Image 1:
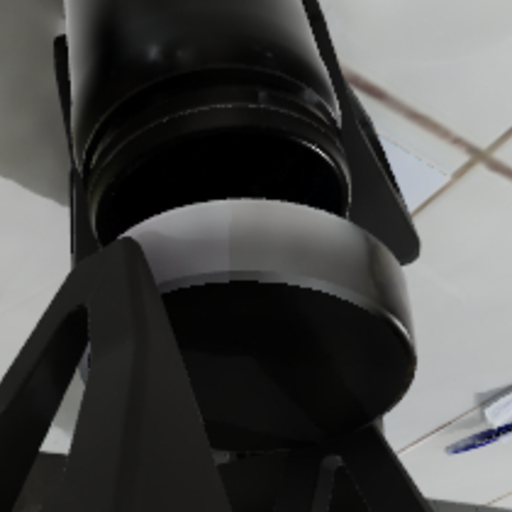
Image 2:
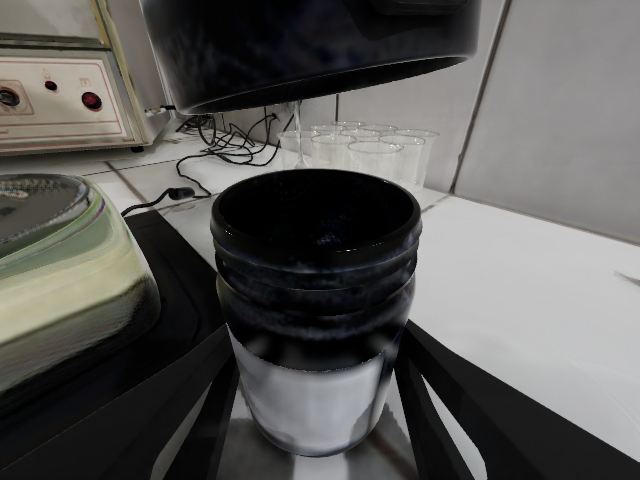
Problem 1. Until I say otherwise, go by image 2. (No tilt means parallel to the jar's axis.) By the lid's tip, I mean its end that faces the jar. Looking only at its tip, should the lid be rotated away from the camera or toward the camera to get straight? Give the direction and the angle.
Away from the camera, 5°
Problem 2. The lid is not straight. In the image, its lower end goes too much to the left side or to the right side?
right
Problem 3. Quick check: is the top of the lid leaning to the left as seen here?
Yes.
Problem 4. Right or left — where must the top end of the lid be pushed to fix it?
It must be pushed to the right.
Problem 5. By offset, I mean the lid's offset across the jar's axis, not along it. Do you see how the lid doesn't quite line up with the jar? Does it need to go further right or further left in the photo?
It needs to go further left.
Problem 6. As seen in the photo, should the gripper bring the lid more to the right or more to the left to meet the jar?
It should bring it more to the left.
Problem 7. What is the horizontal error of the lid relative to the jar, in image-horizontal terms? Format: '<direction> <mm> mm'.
right 1.1 mm
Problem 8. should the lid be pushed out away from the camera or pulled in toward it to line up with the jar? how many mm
pulled in toward the camera, 2.4 mm
